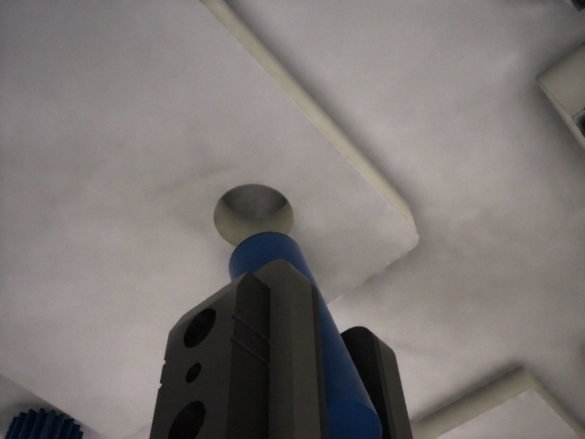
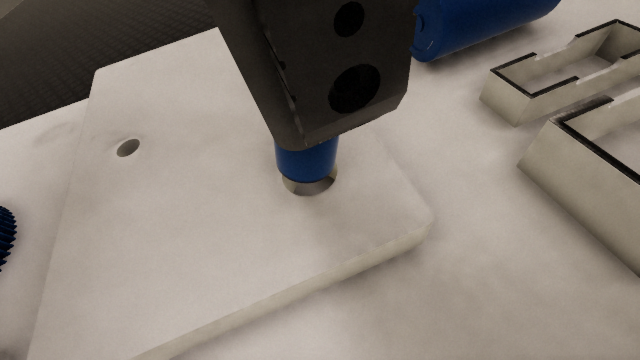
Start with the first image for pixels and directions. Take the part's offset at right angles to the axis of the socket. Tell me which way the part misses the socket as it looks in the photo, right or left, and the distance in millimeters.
Right, 3.0 millimeters

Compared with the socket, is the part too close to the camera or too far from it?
Too far

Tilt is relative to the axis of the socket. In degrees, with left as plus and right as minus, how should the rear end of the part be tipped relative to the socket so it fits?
+11°

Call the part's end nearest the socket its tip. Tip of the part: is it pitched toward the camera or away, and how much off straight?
Away, 7°
